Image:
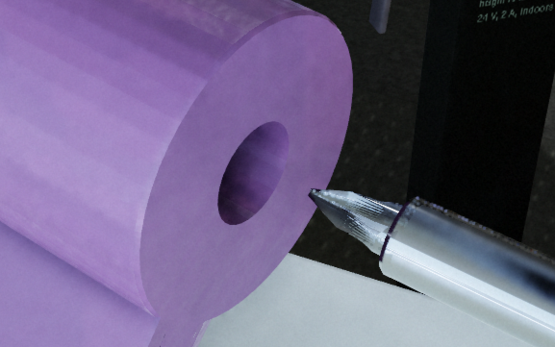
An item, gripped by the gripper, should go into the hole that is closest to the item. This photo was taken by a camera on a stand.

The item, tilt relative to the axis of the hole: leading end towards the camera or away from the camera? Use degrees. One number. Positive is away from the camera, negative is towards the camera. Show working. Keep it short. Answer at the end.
If it were straight, the item would be seen about 65° from end-on
It's seen about 73° from end-on
Its rear end leans 73 - 65 = 8° away from the camera, so its leading end points towards the camera
So: -8

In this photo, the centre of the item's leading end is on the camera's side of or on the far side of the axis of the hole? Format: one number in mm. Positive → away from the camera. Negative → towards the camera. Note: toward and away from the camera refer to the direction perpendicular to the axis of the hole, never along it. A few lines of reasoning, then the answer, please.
Leading end at (310, 192), hole at (254, 173)
Gap along the axis ≈ 9.6 mm
Pushed straight in, it lands at (244, 157)
Its miss has a component of 16.7 px towards the camera
Scale that way ≈ 4.05 px/mm
Offset = 16.7 / 4.05 = 4.1 mm
So: -4.1

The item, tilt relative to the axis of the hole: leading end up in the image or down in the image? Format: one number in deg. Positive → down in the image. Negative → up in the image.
2
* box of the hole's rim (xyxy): [217, 121, 289, 224]
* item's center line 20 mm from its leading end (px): (471, 268)
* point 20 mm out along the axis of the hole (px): (394, 248)
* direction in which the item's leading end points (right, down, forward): [-0.86, -0.40, 0.33]
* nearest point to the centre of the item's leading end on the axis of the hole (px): (319, 208)
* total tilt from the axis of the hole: 9°
